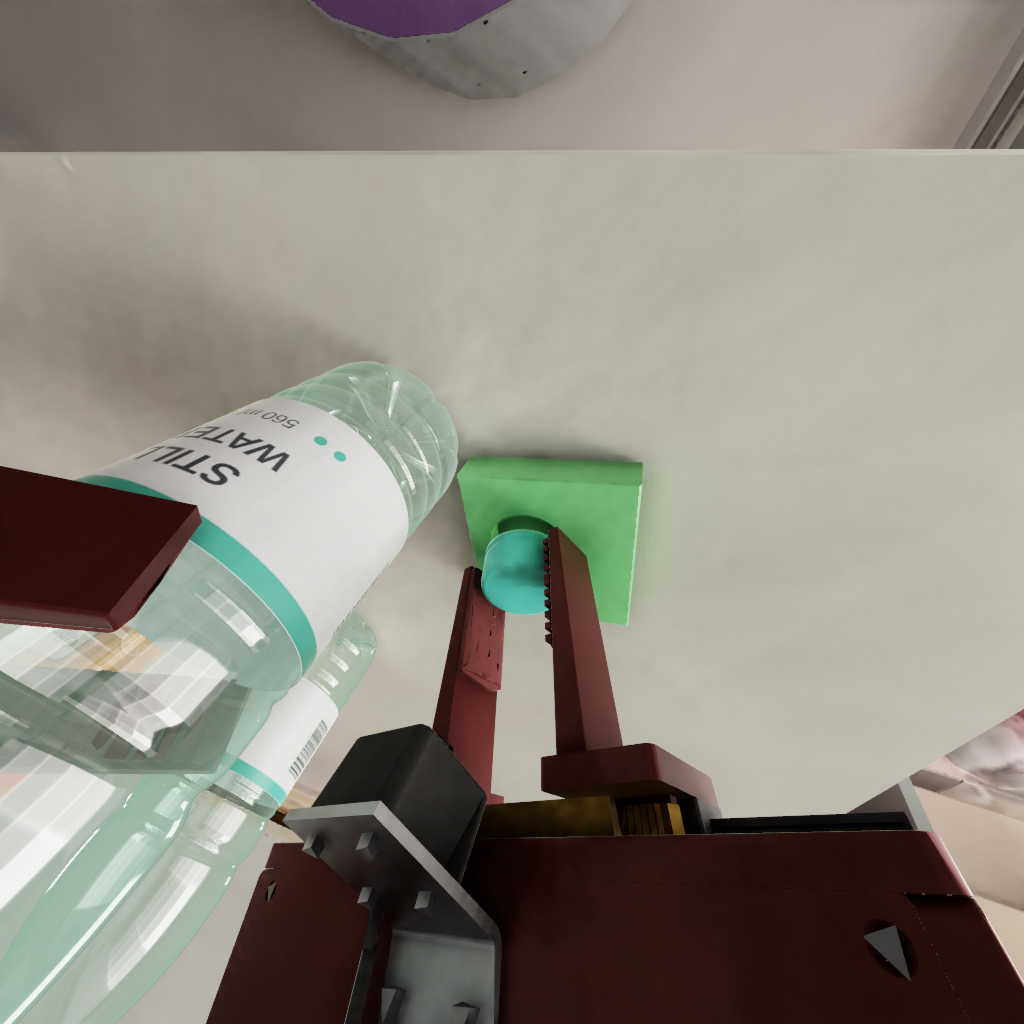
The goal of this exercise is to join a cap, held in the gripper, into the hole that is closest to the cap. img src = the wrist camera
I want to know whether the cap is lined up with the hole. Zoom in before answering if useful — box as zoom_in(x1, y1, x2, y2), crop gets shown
zoom_in(450, 480, 610, 640)
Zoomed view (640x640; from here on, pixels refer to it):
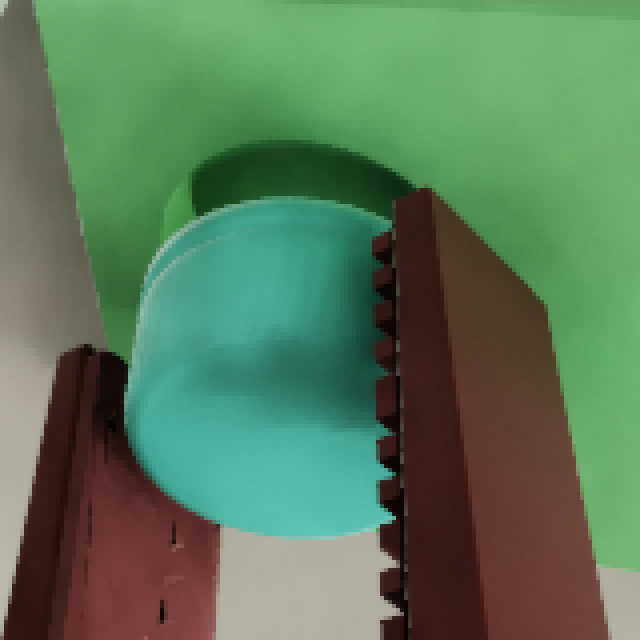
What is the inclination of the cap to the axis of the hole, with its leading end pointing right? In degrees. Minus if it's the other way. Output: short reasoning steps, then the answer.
Leading end at (299, 315)
10 mm back along its center line: (292, 389)
If it were straight, that would be at (274, 382)
The difference has a component of 19.1 px right
At about 10.11 px/mm, that's 19.1 / 10.11 = 1.9 mm
Its rear end leans asin(1.9 / 10) = 11° that way, so its leading end points left
So: -11
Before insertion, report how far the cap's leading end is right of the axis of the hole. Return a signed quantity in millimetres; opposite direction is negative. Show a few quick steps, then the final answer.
Leading end at (299, 315), hole at (313, 270)
Gap along the axis ≈ 6.8 mm
Pushed straight in, it lands at (315, 273)
Its miss has a component of 3.4 px right
Scale that way ≈ 9.31 px/mm
Offset = 3.4 / 9.31 = 0.4 mm
So: 0.4
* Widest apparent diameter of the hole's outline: 320 px
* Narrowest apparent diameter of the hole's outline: 232 px
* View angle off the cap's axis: 47°
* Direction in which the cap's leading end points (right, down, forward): [0.10, -0.64, 0.76]
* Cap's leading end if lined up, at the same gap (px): (297, 312)
